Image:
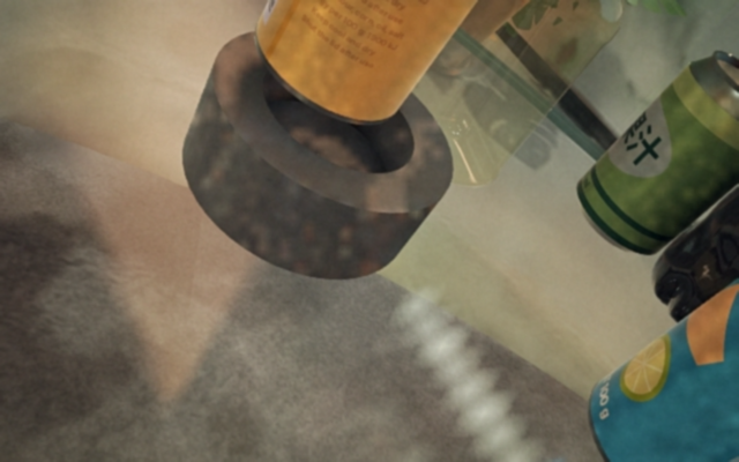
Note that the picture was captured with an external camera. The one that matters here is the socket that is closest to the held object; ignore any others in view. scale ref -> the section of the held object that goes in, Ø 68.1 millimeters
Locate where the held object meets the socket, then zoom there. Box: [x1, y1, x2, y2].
[70, 0, 480, 410]
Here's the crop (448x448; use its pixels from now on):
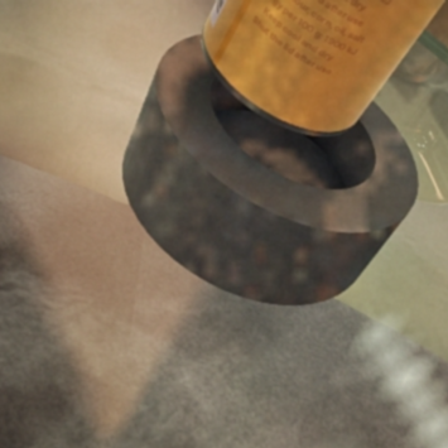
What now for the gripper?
Swing the held object's top 3 degrees to the left, pivoting on its leading end. Move the held object 1.38 cm to the right and 0.59 cm nearer to the camera. Then push it straight in.
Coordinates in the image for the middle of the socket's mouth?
[296, 123]
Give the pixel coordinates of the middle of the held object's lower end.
[282, 72]
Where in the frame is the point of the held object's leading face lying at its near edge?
[257, 114]
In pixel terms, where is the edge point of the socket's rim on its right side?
[374, 167]
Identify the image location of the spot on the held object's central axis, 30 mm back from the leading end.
[321, 9]
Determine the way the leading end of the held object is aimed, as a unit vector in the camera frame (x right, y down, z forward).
[-0.50, 0.60, 0.63]
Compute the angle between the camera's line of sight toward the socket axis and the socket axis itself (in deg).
58 degrees
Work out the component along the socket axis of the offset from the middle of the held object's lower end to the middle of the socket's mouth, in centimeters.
1.29 cm
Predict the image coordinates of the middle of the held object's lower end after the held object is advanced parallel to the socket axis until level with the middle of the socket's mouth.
[269, 98]
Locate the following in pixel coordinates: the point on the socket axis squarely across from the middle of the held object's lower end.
[310, 97]
